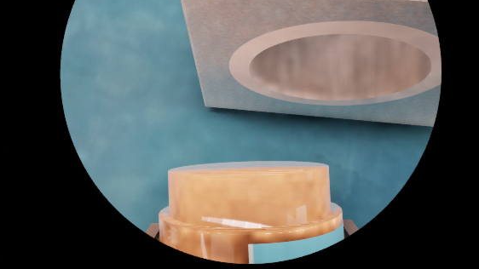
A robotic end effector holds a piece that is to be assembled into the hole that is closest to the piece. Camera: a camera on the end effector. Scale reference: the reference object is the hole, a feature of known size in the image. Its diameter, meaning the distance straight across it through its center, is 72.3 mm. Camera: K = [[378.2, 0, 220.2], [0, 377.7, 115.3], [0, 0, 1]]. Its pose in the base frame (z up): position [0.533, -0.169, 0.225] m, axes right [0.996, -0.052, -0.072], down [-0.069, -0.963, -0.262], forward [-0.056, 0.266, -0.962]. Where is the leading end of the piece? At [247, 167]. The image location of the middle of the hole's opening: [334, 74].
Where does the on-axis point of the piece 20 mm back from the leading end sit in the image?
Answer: [249, 217]
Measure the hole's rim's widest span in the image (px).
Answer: 182
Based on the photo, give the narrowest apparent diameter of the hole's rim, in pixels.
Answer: 66
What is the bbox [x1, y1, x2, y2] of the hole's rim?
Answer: [248, 34, 431, 100]
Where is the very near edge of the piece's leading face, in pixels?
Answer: [238, 176]
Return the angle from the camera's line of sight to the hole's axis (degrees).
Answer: 68.2
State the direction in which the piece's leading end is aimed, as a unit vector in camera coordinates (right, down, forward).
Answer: [-0.04, -1.00, 0.05]
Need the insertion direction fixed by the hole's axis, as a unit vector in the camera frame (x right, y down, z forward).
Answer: [0.10, -0.96, 0.25]
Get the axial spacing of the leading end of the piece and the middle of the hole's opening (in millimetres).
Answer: 42.7
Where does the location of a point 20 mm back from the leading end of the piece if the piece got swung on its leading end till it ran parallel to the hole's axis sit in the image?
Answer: [243, 218]
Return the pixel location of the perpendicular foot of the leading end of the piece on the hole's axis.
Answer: [331, 174]
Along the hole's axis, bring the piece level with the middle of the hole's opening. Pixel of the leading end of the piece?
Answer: [255, 68]
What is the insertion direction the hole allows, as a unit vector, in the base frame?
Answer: [0.15, 0.99, 0.00]
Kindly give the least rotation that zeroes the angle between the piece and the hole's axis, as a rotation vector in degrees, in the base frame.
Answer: [-12, 2, -7]
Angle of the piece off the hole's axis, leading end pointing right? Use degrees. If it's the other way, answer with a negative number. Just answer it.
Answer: -5.6
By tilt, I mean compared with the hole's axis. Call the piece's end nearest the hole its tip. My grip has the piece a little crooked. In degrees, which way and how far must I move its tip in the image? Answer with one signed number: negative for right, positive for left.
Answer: -5.6°
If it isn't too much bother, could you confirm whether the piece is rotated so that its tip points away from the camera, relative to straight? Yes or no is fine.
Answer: No
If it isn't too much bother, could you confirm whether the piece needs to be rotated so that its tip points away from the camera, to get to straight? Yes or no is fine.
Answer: Yes
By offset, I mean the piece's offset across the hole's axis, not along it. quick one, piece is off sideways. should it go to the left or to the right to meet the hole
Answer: to the right
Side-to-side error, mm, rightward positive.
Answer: -33.3 mm
